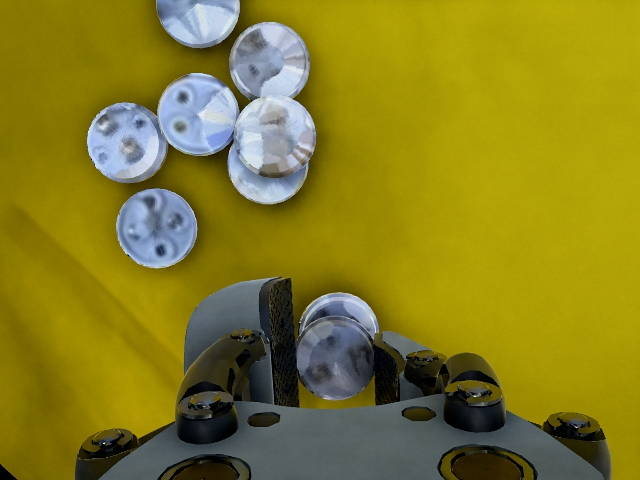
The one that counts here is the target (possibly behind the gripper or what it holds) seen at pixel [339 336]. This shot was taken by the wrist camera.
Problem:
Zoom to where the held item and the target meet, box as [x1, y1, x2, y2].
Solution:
[270, 260, 450, 440]
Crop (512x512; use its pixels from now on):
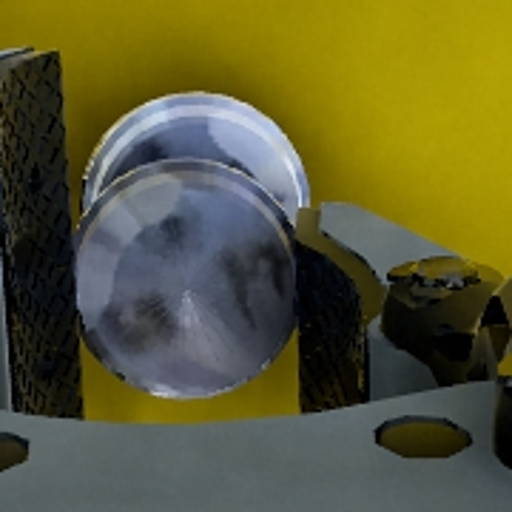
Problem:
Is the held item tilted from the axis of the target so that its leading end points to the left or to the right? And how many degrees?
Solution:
0°
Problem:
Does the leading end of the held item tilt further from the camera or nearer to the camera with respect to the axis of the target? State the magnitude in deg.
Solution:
3° further
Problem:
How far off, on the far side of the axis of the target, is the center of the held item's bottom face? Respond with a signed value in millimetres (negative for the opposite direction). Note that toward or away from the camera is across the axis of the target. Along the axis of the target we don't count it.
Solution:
5.3
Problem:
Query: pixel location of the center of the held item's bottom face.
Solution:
x=185, y=274
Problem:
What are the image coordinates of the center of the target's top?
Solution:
x=197, y=216
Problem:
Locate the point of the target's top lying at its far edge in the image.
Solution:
x=205, y=318
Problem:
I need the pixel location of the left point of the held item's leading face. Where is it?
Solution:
x=67, y=282
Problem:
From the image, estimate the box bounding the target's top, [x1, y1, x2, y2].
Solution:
[93, 115, 300, 318]
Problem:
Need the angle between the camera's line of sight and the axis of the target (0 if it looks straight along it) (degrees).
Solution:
15
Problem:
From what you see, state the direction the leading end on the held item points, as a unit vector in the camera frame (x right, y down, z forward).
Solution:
[0.01, -0.04, 1.00]
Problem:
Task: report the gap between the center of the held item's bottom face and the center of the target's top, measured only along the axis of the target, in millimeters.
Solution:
3.7
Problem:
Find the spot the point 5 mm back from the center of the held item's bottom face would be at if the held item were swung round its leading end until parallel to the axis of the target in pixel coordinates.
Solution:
x=185, y=287
